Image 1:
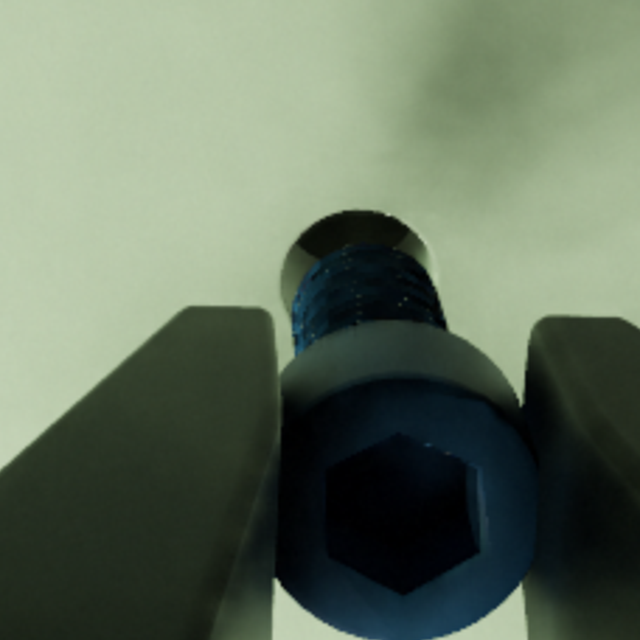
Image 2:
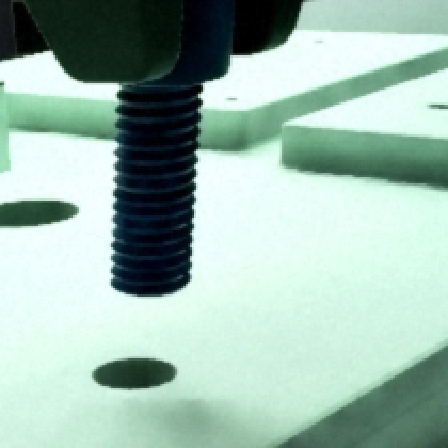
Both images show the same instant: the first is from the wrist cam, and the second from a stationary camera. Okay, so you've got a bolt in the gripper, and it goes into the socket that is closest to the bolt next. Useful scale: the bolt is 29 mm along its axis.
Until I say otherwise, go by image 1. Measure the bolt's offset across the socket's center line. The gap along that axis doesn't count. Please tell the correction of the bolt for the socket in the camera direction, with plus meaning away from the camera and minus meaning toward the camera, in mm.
+2.4 mm
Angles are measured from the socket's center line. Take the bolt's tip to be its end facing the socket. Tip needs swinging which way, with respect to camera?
Toward the camera.
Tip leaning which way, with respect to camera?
Away from the camera.
